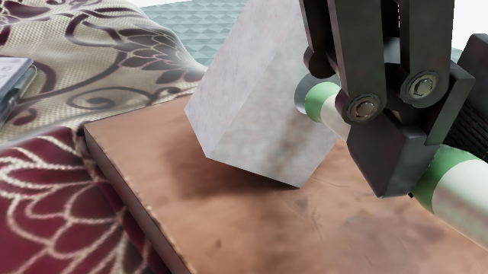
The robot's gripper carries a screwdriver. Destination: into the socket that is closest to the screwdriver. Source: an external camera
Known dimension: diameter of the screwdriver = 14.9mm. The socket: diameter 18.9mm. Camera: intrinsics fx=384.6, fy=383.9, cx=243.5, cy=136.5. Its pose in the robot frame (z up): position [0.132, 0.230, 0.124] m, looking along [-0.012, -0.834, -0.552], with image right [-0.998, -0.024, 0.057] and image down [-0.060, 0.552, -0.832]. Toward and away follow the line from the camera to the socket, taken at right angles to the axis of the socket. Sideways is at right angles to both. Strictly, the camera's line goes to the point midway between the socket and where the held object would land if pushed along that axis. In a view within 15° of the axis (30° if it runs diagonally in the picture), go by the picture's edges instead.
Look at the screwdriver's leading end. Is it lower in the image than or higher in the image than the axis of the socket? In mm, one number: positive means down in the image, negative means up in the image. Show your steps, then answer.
Leading end at [322, 101], socket at [317, 92]
Gap along the axis ≈ 4.3 mm
Pushed straight in, it lands at [316, 95]
Its miss has a component of 3.6 px down in the image
Scale that way ≈ 2.8 px/mm
Offset = 3.6 / 2.8 = 1.3 mm
Final answer: +1.3

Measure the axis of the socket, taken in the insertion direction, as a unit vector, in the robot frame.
[0.37, -0.93, 0.00]

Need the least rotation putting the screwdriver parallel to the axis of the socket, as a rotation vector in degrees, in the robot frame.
[-12, -5, 8]

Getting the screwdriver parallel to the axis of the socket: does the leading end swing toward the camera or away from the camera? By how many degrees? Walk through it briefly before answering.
If it were straight, the screwdriver would be seen about 43° from end-on
It's seen about 29° from end-on
Its back end leans 43 - 29 = 14° toward the camera, so its leading end points away from the camera
Final answer: toward, 14 degrees

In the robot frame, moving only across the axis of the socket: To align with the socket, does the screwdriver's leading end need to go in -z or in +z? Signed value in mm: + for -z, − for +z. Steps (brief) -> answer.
Move down in the image ≈ -1.3 mm, along [0.61, 0.24, -0.75]
Move away from the camera ≈ -0.9 mm, along [-0.70, -0.28, -0.66]
z: -1.3 × -0.75 + -0.9 × -0.66 = 1.6 mm
Final answer: -1.6
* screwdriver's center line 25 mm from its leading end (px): [356, 123]
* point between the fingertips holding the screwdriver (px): [406, 182]
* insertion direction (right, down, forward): [-0.35, -0.54, 0.77]
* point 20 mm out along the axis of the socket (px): [347, 119]
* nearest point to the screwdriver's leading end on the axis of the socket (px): [323, 97]
